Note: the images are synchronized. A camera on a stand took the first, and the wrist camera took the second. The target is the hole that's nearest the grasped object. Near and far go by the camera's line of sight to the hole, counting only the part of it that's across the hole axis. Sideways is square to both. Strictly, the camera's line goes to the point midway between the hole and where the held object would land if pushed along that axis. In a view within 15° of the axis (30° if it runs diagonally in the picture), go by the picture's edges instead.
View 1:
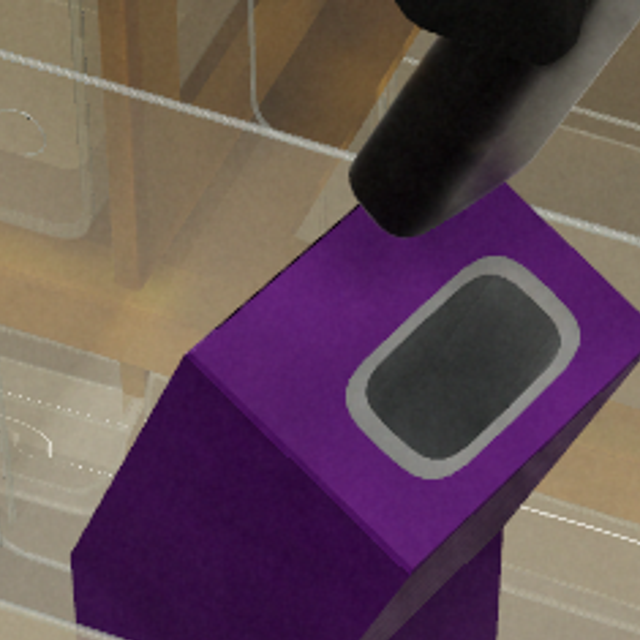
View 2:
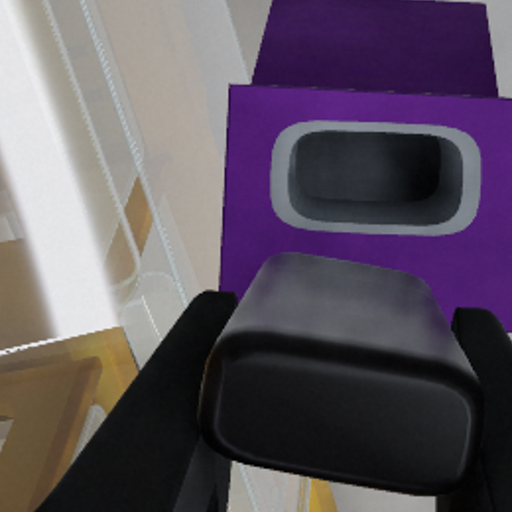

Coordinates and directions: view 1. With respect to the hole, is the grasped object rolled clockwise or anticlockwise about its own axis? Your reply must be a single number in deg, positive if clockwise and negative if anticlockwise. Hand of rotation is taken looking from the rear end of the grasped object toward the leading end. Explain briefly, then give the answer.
Across its leading end, its midline runs from (405, 126) to (472, 208)
Matched to the hole, that would run from (401, 129) to (476, 205)
So it's rolled about 7° clockwise
Answer: 7
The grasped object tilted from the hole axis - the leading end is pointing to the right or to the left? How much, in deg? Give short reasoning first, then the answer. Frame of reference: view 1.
Leading end at (438, 167)
10 mm back along its center line: (480, 109)
If it were straight, that would be at (477, 107)
The difference has a component of 3.7 px to the right
At about 12.3 px/mm, that's 3.7 / 12.3 = 0.3 mm
Its rear end leans asin(0.3 / 10) = 2° that way, so its leading end points to the left
Answer: Left, 2°
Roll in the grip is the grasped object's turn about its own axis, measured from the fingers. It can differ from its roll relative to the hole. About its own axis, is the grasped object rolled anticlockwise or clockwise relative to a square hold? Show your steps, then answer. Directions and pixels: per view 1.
Across its leading end, its midline runs from (405, 126) to (472, 208)
Square in the fingers, that would run from (401, 129) to (476, 205)
So it's rolled about 7° clockwise
Answer: Clockwise
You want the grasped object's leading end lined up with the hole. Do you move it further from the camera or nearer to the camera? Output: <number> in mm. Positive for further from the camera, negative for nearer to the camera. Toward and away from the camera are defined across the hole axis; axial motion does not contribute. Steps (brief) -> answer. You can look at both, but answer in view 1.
Leading end at (438, 167), hole at (464, 365)
Gap along the axis ≈ 14.4 mm
Pushed straight in, it lands at (386, 248)
Its miss has a component of 52.5 px further from the camera
Scale that way ≈ 9.6 px/mm
Offset = 52.5 / 9.6 = 5.5 mm
Answer: -5.5
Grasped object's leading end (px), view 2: (343, 302)
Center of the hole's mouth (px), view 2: (375, 178)
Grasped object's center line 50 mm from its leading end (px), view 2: (341, 392)
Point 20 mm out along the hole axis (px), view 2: (381, 191)
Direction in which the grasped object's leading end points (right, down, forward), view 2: [0.06, -0.04, 1.00]
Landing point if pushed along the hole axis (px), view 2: (342, 282)
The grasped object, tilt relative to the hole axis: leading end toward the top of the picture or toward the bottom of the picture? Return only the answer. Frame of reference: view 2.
Down
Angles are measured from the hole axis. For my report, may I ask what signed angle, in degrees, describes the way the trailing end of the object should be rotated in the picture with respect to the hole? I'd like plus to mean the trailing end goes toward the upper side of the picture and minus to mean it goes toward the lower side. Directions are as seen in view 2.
-2°
